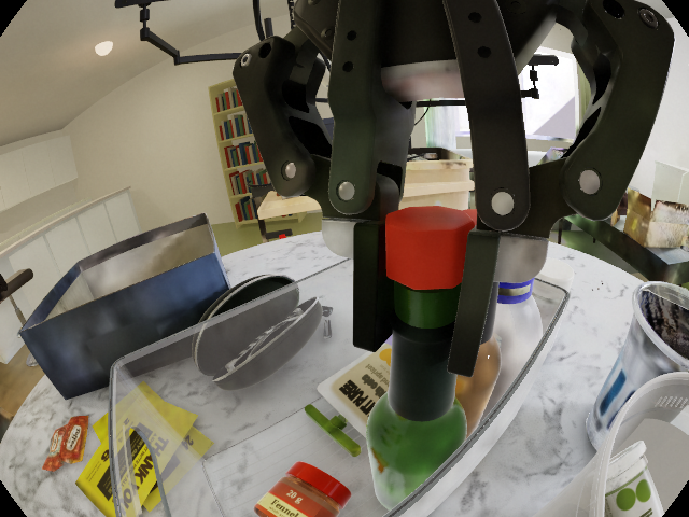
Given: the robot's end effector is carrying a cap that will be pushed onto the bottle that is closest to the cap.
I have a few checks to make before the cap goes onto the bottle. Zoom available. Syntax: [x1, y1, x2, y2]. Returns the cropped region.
[350, 190, 510, 350]
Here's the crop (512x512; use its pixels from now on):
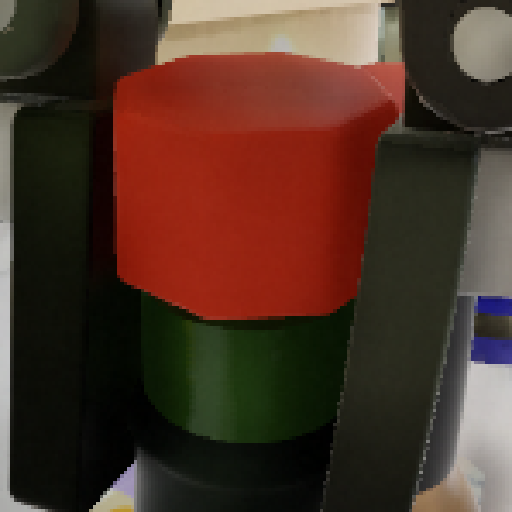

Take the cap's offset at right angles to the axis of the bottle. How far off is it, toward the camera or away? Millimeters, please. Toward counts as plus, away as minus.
+1.7 mm

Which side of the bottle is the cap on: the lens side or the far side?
the lens side

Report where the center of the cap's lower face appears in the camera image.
(252, 248)

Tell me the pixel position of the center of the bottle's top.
(251, 268)

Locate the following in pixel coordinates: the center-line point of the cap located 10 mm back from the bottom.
(253, 138)

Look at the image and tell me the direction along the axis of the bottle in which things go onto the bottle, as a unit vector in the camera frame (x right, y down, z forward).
[0.12, 0.89, 0.43]

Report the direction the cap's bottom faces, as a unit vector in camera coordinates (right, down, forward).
[0.11, 0.90, 0.42]

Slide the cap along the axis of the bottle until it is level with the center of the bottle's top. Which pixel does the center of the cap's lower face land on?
(251, 277)

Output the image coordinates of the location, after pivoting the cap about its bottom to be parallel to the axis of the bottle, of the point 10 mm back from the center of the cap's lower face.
(252, 139)
